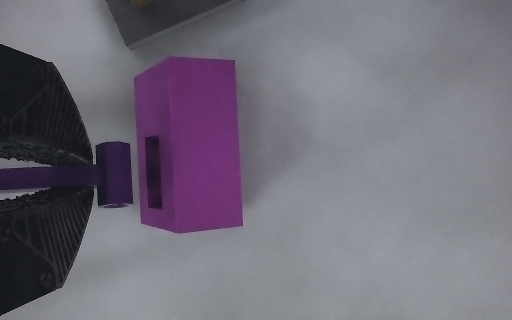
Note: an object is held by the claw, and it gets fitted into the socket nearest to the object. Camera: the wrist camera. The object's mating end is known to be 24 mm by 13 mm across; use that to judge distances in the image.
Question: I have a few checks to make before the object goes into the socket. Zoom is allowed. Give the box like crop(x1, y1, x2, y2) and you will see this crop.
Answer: crop(0, 40, 240, 280)
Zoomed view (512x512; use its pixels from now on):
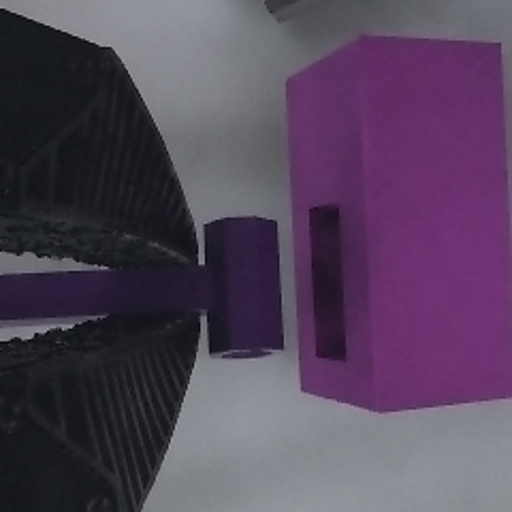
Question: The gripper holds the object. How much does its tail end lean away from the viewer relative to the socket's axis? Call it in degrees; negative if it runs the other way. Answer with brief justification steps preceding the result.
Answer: If it were straight, the object would be seen about 74° from end-on
It's seen about 88° from end-on
Its tail end leans 88 - 74 = 14° away from the viewer, so its leading end points toward the viewer
Answer: 14
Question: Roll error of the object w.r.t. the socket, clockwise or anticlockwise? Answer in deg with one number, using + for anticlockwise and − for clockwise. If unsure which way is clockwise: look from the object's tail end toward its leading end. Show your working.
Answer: Across its leading end, its midline runs from (277, 223) to (283, 352)
Matched to the socket, that would run from (277, 221) to (283, 352)
So it's rolled about 11° anticlockwise
Answer: 11
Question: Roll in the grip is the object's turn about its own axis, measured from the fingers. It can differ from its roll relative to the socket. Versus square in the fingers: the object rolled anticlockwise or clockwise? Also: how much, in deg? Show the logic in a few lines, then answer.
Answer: Across its leading end, its midline runs from (277, 223) to (283, 352)
Square in the fingers, that would run from (277, 221) to (283, 352)
So it's rolled about 11° anticlockwise
Answer: Anticlockwise, 11 degrees
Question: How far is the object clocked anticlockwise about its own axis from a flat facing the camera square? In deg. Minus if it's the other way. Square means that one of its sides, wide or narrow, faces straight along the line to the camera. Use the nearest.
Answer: 11
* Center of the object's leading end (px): (280, 287)
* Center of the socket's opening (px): (327, 282)
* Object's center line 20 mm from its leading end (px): (165, 293)
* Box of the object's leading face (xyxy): [276, 218, 284, 355]
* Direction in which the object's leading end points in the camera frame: [0.96, -0.04, 0.26]
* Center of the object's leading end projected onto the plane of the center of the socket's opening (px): (325, 284)
